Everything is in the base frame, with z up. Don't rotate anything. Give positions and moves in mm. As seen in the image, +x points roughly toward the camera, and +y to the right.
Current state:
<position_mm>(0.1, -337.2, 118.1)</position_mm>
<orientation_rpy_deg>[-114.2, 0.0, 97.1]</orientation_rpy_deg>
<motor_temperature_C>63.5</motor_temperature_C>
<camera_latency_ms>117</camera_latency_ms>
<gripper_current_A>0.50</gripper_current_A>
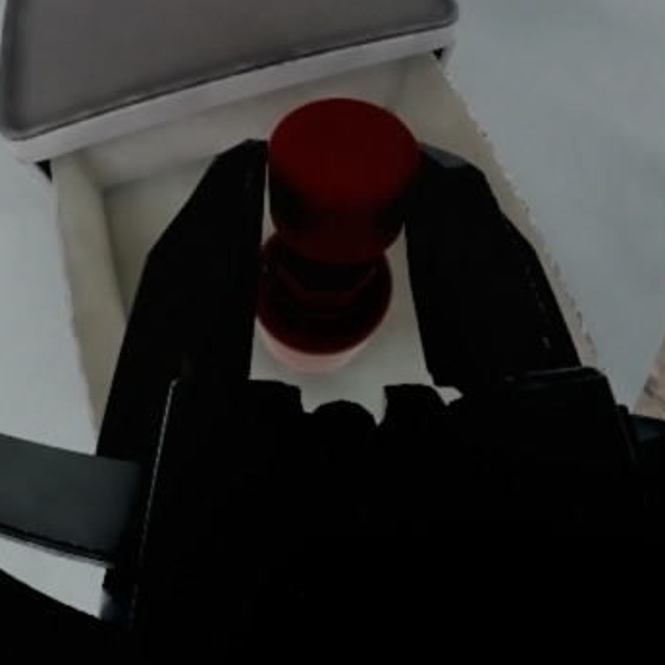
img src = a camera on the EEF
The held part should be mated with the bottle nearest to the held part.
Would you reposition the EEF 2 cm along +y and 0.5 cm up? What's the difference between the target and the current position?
(0.0, 20.0, 5.0)
